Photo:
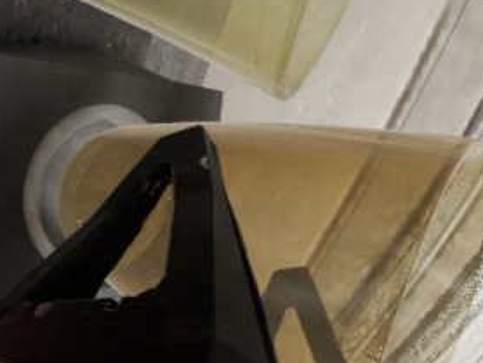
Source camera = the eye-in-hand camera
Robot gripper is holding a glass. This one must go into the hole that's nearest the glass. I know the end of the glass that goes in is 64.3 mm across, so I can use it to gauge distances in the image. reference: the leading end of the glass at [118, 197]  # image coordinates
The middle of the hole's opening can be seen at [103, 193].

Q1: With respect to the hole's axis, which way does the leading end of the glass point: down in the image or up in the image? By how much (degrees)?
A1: 2.3° up
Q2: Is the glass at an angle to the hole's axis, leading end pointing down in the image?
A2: No
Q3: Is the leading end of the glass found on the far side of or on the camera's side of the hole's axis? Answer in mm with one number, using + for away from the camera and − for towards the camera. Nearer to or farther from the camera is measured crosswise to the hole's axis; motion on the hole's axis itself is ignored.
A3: 4.8
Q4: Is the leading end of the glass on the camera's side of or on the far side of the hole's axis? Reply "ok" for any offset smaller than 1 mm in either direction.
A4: Far side
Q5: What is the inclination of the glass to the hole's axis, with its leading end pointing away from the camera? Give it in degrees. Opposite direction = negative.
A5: 1.4
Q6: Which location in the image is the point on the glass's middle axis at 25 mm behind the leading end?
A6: [153, 209]
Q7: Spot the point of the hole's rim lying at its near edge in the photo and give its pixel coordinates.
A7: [40, 175]
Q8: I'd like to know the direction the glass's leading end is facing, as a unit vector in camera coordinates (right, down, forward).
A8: [-0.71, -0.25, 0.66]
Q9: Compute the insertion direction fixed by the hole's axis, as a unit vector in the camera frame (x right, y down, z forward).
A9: [-0.73, -0.21, 0.65]
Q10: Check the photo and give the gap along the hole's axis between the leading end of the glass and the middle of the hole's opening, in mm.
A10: 4.8
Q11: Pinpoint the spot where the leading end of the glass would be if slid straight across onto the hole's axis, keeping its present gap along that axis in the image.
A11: [110, 194]
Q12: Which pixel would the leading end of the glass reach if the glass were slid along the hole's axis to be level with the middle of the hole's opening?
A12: [112, 195]
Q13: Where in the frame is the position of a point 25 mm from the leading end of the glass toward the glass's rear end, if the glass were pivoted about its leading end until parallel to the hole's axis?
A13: [155, 207]
